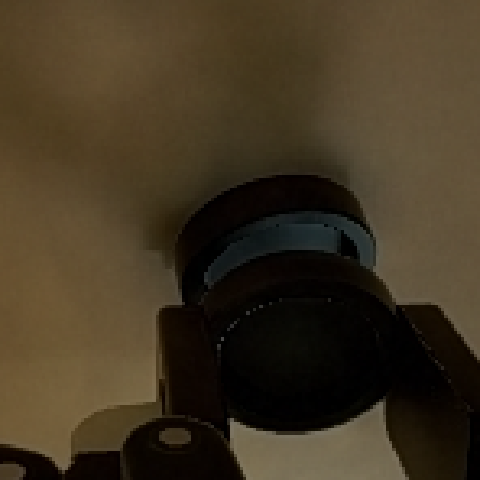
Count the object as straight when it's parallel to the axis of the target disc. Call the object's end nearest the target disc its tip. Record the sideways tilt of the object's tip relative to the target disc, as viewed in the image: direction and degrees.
Right, 6°
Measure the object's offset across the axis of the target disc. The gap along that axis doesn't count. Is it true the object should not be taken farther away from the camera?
Yes
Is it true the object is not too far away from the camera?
No
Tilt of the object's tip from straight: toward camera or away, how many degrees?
Away, 15°
